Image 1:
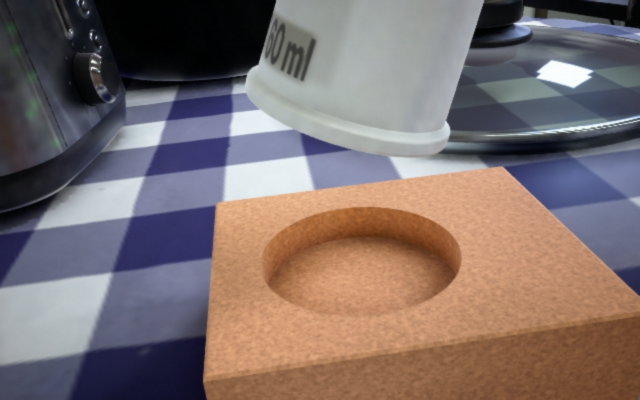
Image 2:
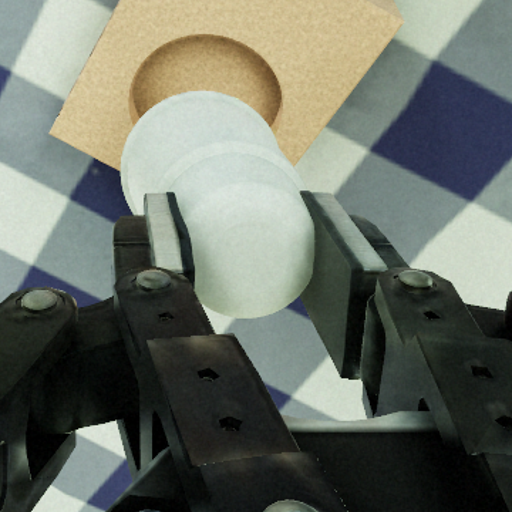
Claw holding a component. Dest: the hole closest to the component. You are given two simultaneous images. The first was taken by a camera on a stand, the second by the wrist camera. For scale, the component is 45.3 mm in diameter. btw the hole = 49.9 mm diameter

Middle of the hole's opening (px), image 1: (359, 253)
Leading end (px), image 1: (346, 113)
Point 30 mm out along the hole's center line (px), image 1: (352, 141)
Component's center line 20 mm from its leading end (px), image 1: (373, 22)
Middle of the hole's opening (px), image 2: (204, 106)
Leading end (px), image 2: (199, 168)
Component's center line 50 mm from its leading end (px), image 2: (231, 223)
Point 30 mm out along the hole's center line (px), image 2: (198, 150)
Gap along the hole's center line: 37.3 mm
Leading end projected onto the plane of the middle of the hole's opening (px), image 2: (206, 111)
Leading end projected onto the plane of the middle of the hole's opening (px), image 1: (354, 257)
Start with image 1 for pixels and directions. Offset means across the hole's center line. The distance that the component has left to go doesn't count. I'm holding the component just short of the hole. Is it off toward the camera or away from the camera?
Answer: It's off toward the camera.
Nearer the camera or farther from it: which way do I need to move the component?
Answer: Farther from it.
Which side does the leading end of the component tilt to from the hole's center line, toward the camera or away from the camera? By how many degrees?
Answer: Toward, 1 degree
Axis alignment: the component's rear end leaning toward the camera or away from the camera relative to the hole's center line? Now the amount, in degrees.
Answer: Away, 1 degree
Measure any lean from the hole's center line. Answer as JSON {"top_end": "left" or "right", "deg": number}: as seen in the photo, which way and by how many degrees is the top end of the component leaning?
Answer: {"top_end": "right", "deg": 20}
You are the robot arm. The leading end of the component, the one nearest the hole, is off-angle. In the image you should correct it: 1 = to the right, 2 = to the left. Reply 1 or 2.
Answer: 1
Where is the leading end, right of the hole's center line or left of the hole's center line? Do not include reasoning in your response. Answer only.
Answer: Left
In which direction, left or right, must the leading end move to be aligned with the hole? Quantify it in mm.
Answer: Right, 1.2 mm
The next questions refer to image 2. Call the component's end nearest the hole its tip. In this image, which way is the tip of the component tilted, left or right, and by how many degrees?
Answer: Left, 9 degrees
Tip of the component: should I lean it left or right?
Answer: Right.
